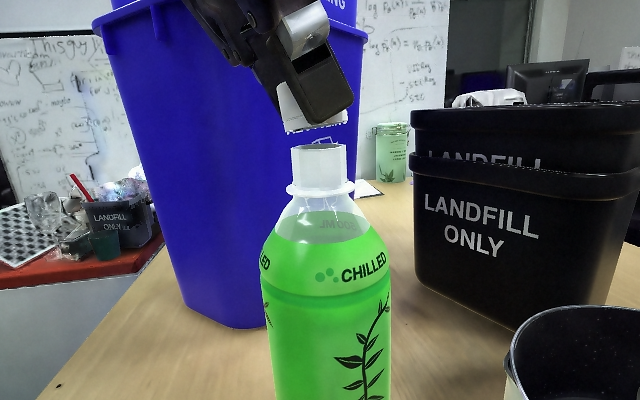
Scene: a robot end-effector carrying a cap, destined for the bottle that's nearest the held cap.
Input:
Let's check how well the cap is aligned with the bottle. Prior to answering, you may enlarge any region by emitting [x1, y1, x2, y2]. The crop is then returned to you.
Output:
[260, 100, 380, 220]
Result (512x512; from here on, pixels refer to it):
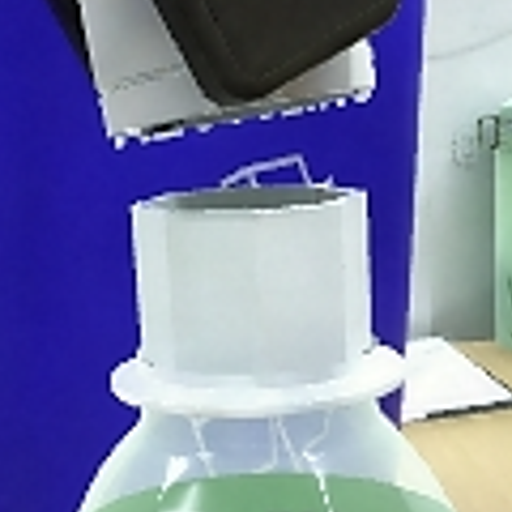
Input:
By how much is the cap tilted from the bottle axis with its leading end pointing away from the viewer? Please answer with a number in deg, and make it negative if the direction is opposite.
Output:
-5
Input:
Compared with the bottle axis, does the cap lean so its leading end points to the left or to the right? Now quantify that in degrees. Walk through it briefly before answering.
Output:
Leading end at (241, 114)
10 mm back along its center line: (224, 22)
If it were straight, that would be at (236, 20)
The difference has a component of 12.1 px to the left
At about 9.22 px/mm, that's 12.1 / 9.22 = 1.3 mm
Its upper end leans asin(1.3 / 10) = 7° that way, so its leading end points to the right
Answer: 7 deg right
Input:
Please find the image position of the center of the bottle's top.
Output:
(249, 198)
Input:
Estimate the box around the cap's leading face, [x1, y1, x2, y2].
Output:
[108, 88, 375, 140]
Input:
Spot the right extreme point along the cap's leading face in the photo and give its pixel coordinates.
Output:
(375, 89)
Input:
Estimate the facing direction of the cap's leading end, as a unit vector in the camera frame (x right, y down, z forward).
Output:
[0.18, 0.97, 0.19]
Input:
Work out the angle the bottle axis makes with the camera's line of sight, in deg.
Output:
83
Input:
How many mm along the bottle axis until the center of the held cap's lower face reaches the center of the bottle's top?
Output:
8.2 mm
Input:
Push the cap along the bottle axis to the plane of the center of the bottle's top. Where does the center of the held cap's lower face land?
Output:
(245, 190)
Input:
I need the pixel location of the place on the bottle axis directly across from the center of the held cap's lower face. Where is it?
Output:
(245, 119)
